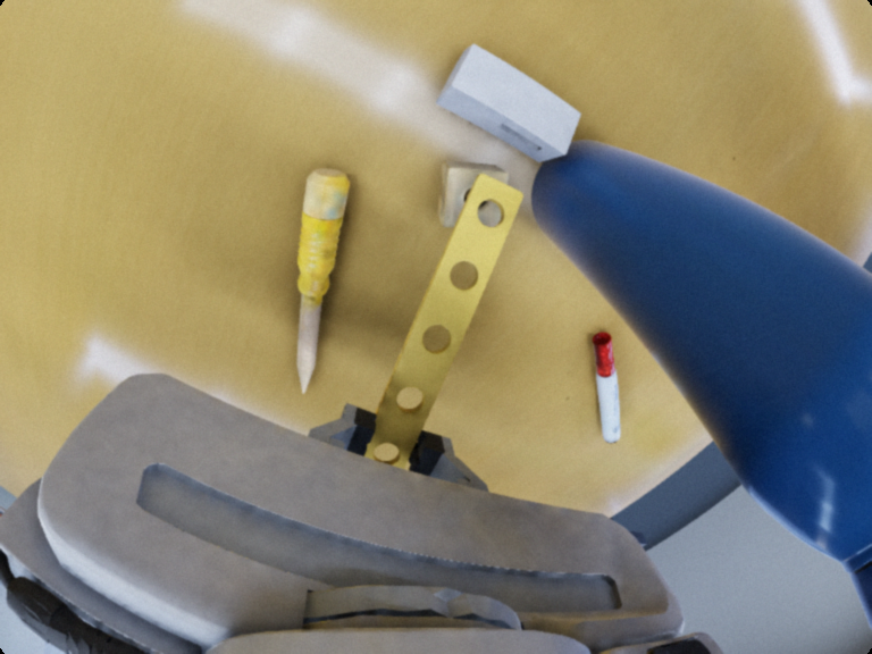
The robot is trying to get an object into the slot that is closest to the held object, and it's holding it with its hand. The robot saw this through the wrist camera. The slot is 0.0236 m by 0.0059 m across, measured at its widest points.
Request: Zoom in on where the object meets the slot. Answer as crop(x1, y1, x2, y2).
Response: crop(350, 90, 680, 420)
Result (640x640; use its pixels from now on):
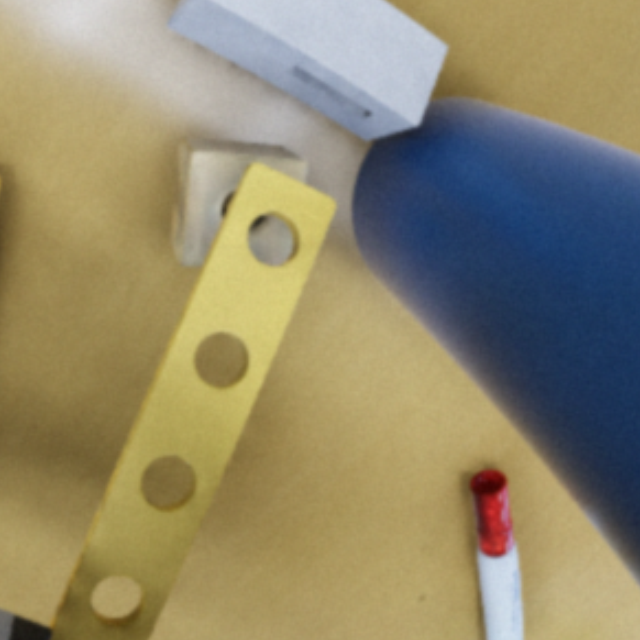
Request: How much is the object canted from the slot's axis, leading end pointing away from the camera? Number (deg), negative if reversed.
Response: 1
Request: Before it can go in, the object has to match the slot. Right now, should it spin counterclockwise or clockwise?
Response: clockwise
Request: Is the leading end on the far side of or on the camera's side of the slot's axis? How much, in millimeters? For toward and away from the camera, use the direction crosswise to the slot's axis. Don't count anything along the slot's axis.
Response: camera's side, 6 mm
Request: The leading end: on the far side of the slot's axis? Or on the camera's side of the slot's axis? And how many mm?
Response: camera's side, 6 mm
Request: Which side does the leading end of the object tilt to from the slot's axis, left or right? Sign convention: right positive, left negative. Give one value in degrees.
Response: 1
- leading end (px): (295, 180)
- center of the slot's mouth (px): (330, 92)
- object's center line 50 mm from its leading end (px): (209, 376)
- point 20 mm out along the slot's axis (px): (302, 159)
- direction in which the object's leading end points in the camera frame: [0.40, -0.91, -0.09]
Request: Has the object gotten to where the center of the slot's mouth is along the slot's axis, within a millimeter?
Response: no
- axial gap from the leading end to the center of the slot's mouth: 28 mm
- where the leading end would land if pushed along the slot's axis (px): (336, 83)
